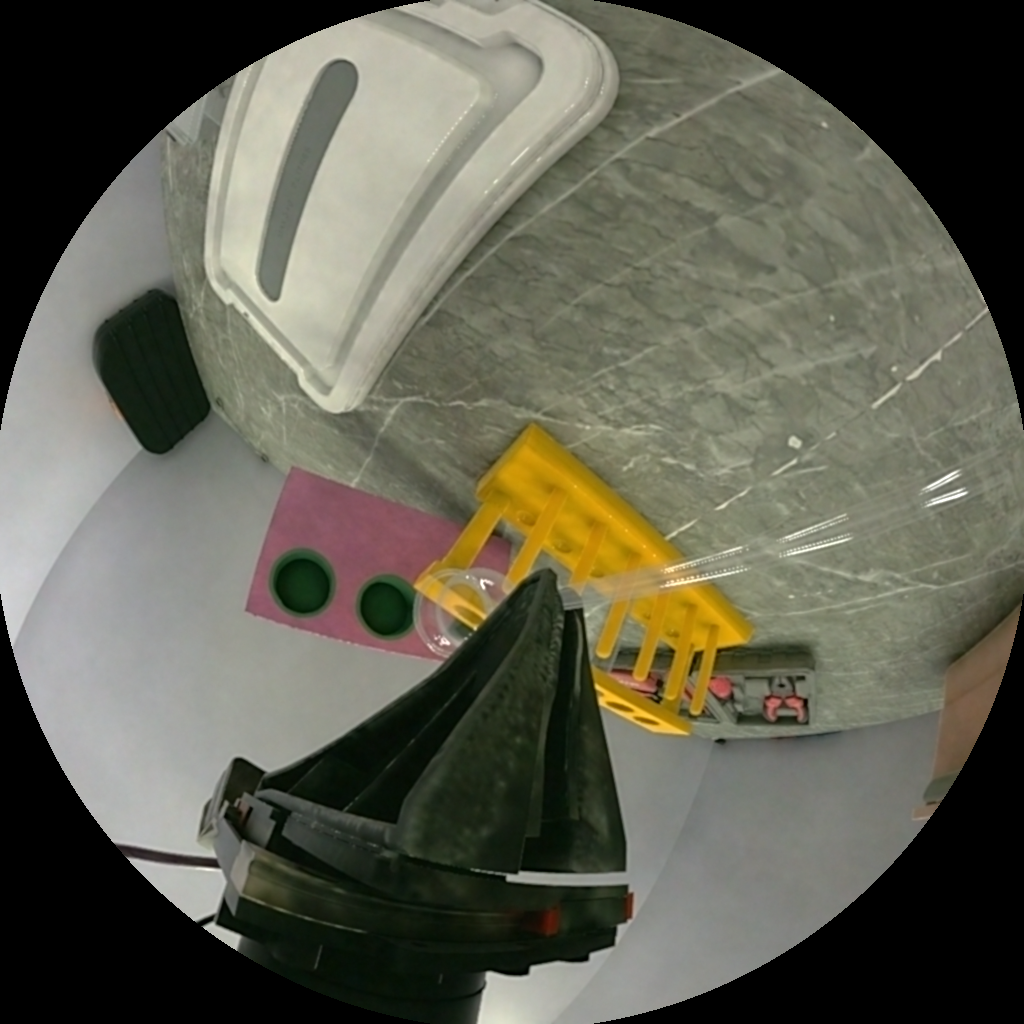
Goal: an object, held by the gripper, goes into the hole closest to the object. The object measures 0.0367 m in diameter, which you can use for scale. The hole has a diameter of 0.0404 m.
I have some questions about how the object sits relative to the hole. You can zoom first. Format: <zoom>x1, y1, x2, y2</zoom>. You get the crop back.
<zoom>230, 280, 770, 820</zoom>
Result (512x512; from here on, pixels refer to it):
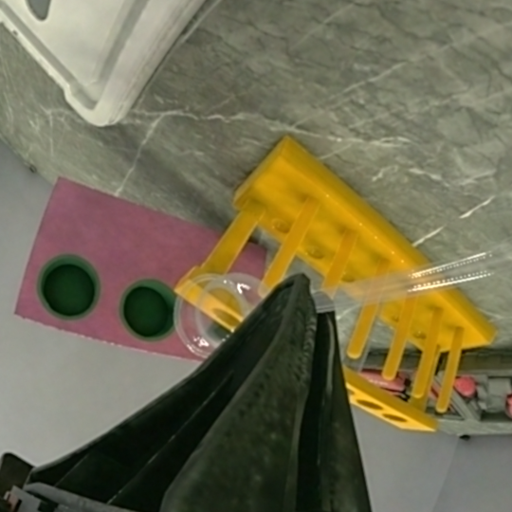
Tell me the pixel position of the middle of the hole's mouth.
(150, 310)
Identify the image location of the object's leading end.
(212, 316)
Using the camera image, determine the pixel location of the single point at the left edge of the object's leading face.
(172, 312)
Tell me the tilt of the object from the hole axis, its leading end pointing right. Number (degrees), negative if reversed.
-7
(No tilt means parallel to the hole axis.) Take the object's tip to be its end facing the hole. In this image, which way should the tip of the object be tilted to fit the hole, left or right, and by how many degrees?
Right, 7 degrees
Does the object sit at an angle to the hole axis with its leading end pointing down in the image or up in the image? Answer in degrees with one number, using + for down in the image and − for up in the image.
1
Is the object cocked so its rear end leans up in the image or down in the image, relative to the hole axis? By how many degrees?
1 degree up
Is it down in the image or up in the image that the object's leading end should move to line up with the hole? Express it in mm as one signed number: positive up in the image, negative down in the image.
8.4
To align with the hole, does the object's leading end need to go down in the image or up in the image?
up
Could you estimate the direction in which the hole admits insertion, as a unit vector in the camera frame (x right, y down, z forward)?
[-0.53, 0.29, 0.80]
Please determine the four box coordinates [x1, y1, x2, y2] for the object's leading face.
[173, 274, 247, 358]
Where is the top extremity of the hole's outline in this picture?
(152, 282)
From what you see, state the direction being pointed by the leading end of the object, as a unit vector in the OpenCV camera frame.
[-0.63, 0.29, 0.72]
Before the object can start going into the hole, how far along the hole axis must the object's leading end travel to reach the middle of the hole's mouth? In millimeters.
Can't tell exactly from nearly end-on: about 89 to 115 mm. A look from the side would help.
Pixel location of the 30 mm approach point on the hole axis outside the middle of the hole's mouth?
(160, 307)
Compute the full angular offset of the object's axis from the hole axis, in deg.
7
